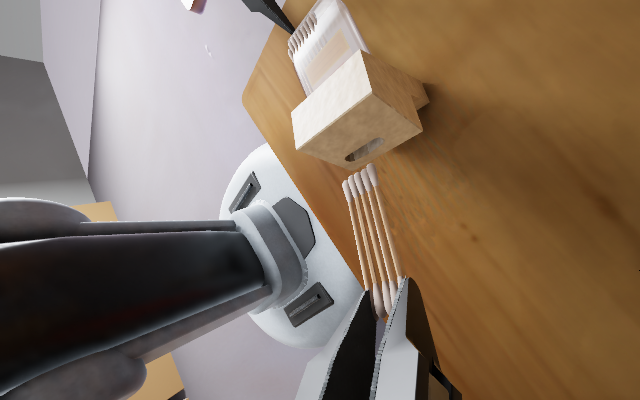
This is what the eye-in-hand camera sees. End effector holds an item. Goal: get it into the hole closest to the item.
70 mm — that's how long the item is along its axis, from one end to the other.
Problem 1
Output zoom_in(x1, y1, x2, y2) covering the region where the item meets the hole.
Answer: zoom_in(260, 120, 520, 380)
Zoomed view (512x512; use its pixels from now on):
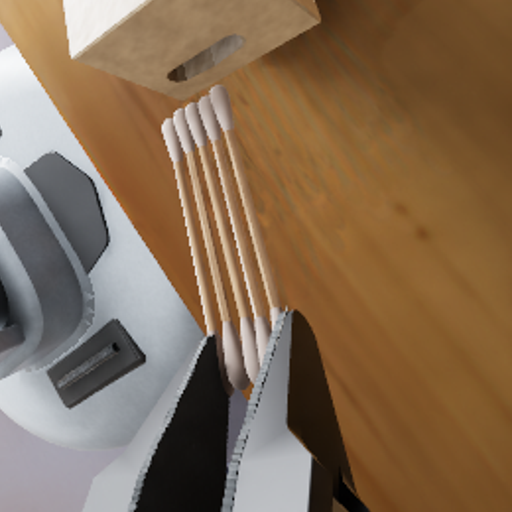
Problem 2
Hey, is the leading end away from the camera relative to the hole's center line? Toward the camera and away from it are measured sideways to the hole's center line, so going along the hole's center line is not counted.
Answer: No
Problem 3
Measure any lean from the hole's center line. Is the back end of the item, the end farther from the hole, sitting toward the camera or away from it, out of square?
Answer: Toward the camera
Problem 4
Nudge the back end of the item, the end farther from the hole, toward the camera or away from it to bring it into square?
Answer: Away from it
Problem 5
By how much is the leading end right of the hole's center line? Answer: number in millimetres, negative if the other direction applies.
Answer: -6
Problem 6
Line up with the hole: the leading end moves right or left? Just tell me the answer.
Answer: Right
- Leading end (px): (193, 101)
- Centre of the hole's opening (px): (206, 60)
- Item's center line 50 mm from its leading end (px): (238, 291)
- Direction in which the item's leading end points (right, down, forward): [-0.12, -0.87, 0.48]
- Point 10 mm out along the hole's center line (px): (214, 92)
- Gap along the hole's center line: 13 mm
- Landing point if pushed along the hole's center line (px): (183, 60)
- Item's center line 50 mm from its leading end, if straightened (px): (238, 295)
